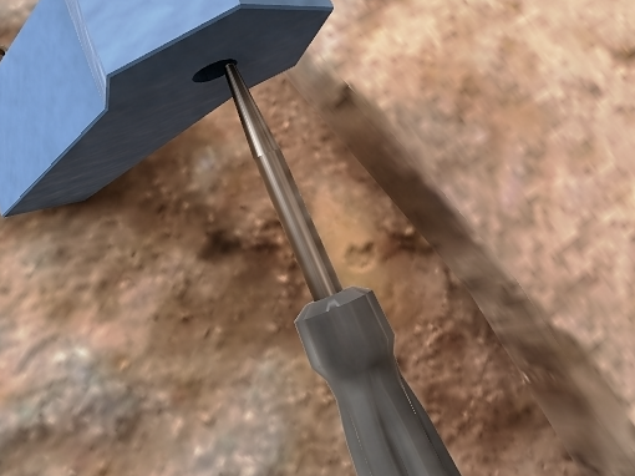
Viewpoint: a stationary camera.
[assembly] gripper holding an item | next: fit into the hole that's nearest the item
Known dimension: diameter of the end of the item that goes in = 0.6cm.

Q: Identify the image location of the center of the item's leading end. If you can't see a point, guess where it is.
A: (228, 64)

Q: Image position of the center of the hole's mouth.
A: (214, 71)

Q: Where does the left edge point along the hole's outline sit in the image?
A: (192, 80)

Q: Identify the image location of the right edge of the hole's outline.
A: (237, 61)

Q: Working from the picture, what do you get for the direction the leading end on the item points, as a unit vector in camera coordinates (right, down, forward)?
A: [-0.38, -0.90, 0.20]

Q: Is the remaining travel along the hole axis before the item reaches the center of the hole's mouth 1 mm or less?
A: Yes

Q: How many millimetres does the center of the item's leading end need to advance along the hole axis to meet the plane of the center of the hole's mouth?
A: 1 mm

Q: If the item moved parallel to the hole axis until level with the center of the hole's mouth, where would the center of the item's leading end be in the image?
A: (227, 62)

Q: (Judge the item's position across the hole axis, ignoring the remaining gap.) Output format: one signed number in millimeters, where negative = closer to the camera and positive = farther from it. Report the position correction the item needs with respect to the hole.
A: 2

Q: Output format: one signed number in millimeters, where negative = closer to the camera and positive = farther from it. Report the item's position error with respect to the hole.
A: -2

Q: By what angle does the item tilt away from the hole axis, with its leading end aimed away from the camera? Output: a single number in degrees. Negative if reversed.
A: -1

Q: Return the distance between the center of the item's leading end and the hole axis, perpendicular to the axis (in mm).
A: 4 mm
